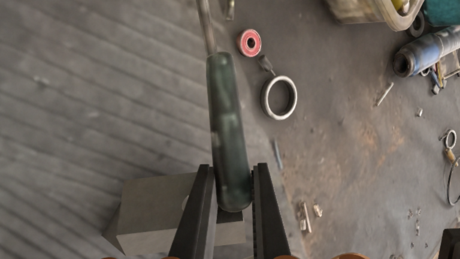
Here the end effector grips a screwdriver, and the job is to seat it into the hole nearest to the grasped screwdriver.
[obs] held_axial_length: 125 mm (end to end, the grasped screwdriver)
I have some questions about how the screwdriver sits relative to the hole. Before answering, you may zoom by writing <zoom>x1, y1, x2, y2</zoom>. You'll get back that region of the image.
<zoom>150, 50, 350, 250</zoom>
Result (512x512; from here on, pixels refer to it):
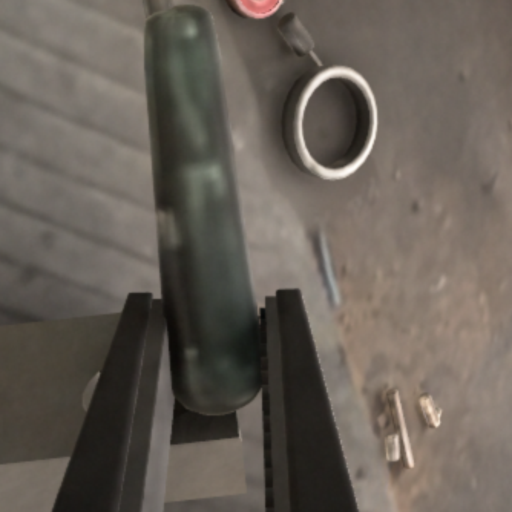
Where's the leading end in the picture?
[221, 408]
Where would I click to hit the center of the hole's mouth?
[142, 389]
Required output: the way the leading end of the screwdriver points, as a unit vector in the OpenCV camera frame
[0.12, 0.91, 0.40]
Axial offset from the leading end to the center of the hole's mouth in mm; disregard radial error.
1.7 mm
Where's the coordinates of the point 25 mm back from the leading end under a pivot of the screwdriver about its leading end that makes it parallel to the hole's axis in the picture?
[211, 321]
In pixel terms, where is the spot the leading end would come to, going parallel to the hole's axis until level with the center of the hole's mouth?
[222, 413]
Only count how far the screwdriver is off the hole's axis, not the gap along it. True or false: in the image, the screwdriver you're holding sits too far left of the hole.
False
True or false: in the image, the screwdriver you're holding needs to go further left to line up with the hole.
True
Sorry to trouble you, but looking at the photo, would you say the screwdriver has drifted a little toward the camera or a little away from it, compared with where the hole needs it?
toward
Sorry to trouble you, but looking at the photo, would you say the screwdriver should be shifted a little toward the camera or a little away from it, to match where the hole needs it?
away
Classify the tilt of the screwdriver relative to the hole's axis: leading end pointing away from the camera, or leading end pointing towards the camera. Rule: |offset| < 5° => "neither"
Towards
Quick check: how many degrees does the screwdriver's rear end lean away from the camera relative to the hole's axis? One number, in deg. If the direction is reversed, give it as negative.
20
